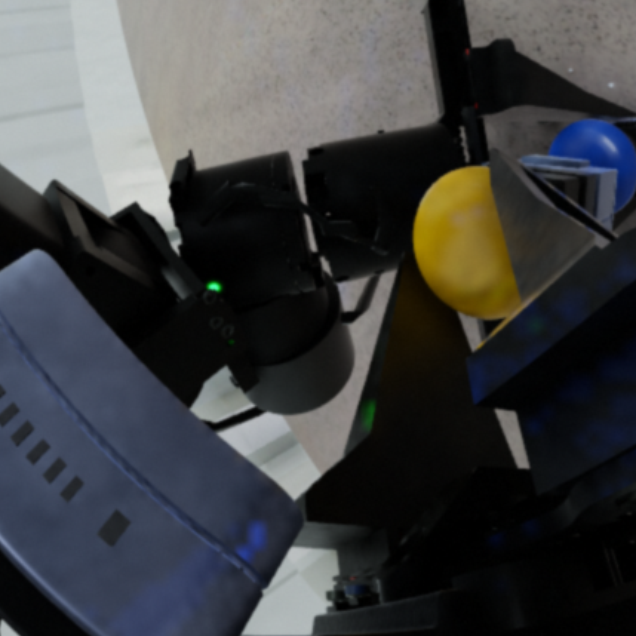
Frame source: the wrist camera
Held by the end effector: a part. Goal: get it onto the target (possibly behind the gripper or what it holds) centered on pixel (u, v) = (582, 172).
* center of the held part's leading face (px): [563, 212]

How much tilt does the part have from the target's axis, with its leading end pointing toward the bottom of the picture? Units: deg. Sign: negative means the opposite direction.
+1

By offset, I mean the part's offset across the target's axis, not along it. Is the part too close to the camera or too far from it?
Too far

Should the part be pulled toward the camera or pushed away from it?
pulled

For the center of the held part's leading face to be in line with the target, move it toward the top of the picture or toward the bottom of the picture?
up

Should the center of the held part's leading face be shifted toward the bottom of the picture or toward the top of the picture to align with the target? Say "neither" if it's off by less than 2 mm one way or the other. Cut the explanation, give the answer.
up
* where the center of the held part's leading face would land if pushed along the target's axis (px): [581, 204]

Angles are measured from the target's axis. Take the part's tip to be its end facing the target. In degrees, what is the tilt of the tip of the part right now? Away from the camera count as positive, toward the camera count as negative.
+7°
